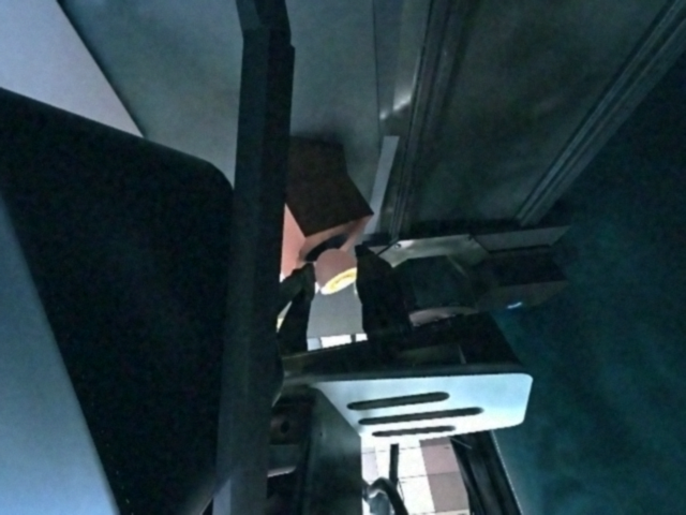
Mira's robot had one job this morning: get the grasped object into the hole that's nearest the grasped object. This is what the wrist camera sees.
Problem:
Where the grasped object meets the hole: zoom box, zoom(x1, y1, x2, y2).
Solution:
zoom(270, 200, 380, 310)
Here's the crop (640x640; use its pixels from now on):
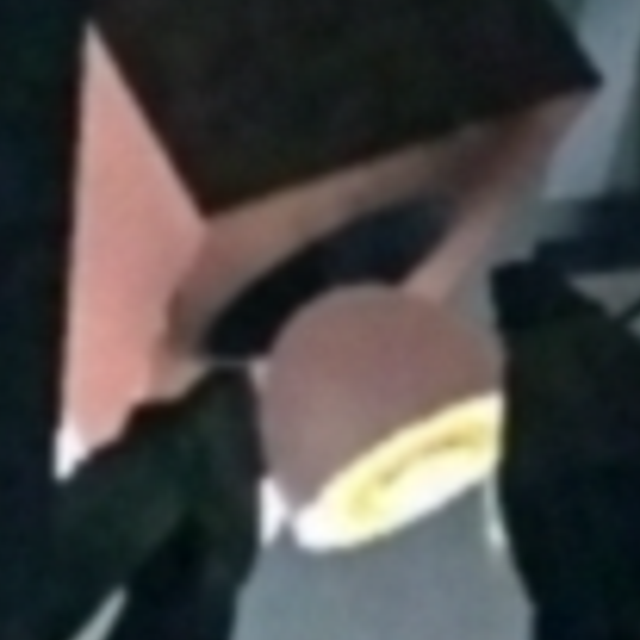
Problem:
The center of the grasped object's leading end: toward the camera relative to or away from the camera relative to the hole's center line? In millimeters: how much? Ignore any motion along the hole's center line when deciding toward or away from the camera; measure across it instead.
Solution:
Hard to tell from this view: somewhere between 2 mm away and 14 mm away. I'd look again from closer, or from another side.
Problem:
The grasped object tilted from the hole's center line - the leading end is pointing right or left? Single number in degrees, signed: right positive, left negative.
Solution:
0
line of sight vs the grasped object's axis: 65°
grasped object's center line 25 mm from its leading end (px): (404, 450)
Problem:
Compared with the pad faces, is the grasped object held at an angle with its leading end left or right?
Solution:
left
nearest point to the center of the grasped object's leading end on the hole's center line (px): (332, 290)
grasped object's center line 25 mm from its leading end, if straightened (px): (408, 455)
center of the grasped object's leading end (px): (321, 306)
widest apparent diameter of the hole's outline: 278 px
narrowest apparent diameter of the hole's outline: 83 px
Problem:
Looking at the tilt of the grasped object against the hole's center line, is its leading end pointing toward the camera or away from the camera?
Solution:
away
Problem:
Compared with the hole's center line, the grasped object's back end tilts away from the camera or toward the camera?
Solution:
toward
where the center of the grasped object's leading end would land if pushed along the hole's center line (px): (318, 302)
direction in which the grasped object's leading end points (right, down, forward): [-0.48, -0.79, 0.37]
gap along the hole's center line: 1 mm
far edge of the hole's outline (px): (348, 318)
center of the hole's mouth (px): (330, 285)
